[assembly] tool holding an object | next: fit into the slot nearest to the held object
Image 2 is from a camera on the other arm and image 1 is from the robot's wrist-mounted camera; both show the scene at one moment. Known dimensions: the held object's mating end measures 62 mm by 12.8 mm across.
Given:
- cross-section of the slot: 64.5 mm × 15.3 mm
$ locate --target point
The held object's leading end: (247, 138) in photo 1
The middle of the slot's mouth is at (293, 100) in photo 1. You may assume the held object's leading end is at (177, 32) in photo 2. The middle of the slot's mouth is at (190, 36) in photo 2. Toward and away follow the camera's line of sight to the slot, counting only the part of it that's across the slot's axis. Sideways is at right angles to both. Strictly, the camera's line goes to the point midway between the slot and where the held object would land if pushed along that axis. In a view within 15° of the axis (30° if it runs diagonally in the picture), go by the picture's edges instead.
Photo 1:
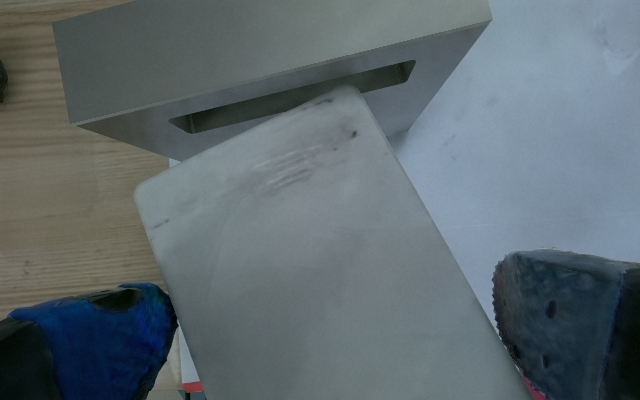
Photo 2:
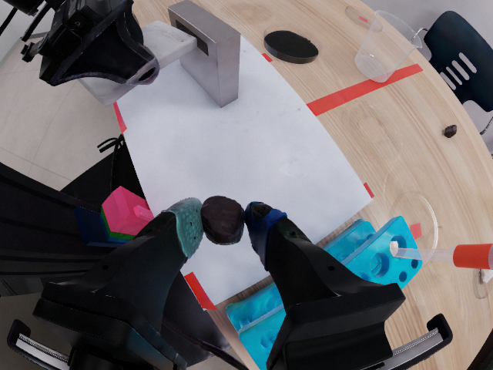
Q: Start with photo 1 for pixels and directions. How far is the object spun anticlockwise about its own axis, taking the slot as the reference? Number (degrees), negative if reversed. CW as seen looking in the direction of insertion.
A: -3

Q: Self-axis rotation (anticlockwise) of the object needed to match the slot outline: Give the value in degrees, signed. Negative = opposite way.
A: 3

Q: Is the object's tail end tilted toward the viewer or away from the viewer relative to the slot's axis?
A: toward

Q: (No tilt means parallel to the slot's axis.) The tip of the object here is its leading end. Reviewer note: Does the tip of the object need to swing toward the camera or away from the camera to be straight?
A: The tip needs to swing 11° toward the camera.

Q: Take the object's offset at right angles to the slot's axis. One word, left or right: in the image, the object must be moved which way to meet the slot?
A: right

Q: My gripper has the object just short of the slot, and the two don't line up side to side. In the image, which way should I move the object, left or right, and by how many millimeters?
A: Right, 14.0 mm
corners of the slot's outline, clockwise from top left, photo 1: (164, 120), (418, 58), (406, 82), (190, 134)
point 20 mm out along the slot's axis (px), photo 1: (309, 172)
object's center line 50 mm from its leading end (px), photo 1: (330, 318)
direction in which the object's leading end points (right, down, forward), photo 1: [-0.43, -0.87, 0.22]
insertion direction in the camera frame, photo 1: [-0.22, -0.97, 0.06]
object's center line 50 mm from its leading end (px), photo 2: (135, 54)
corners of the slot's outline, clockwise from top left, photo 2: (175, 18), (207, 44), (208, 56), (177, 30)
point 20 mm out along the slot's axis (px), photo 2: (172, 44)
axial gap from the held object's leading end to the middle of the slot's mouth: 7.9 mm
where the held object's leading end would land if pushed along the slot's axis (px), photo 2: (184, 29)
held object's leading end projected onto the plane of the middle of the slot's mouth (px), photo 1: (241, 110)

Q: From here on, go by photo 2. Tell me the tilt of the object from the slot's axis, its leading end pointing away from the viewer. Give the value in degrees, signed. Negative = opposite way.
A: 17

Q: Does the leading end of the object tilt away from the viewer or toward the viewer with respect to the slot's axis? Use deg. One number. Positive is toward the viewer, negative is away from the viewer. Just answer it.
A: -17
